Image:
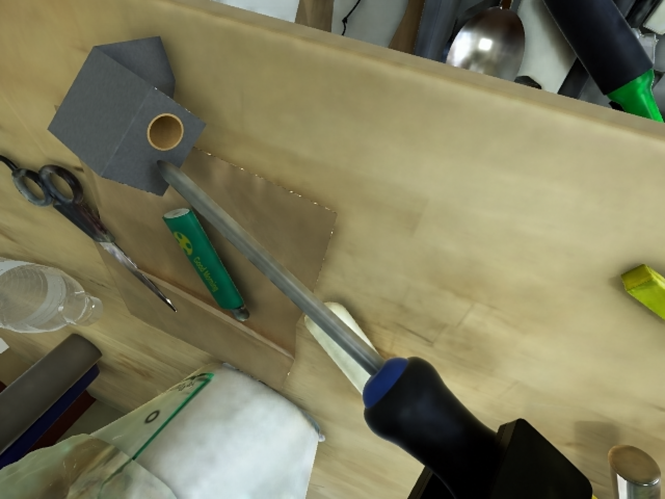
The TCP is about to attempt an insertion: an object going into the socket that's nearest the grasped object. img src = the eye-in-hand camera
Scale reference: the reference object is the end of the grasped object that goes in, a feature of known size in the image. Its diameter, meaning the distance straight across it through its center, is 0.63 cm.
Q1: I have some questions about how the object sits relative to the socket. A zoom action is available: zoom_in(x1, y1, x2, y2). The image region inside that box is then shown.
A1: zoom_in(60, 80, 210, 230)
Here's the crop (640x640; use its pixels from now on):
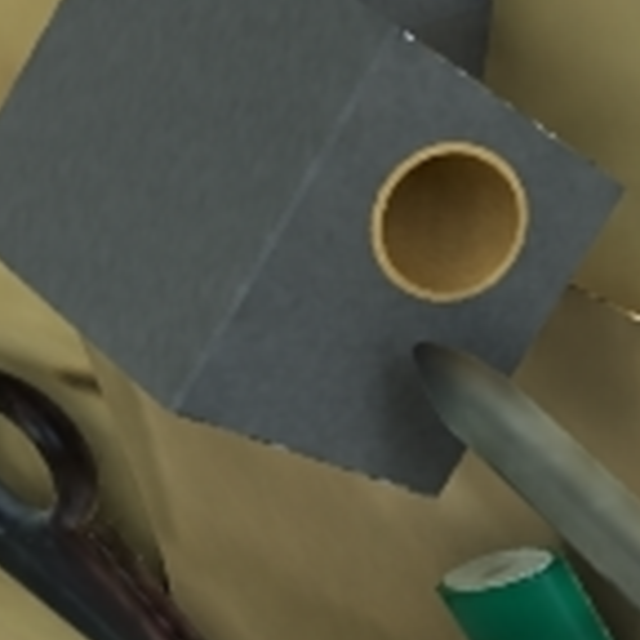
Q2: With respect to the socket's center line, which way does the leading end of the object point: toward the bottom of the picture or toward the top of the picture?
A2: up
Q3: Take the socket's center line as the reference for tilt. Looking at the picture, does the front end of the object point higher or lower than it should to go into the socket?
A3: higher
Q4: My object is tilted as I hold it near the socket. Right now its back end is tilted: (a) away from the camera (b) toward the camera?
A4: a
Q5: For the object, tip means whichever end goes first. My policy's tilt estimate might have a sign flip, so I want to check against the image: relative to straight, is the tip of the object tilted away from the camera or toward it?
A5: The tip is tilted toward the camera.
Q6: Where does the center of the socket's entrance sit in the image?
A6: (452, 224)
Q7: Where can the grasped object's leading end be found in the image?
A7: (420, 347)
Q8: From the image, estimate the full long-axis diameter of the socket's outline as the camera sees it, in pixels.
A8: 145 px
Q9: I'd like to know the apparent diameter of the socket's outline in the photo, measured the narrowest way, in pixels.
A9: 132 px
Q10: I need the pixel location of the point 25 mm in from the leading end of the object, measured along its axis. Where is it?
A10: (620, 538)
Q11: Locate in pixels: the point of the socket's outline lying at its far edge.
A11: (501, 264)
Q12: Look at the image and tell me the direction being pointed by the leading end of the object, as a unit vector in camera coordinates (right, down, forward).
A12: [-0.73, -0.65, 0.19]
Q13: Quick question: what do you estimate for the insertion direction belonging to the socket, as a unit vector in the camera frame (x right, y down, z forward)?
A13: [-0.77, -0.55, 0.33]
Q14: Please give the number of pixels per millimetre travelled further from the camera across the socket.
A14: 10.9
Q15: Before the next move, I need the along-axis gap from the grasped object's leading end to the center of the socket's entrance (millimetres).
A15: 5 mm
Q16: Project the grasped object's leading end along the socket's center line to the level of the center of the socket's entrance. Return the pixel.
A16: (387, 321)
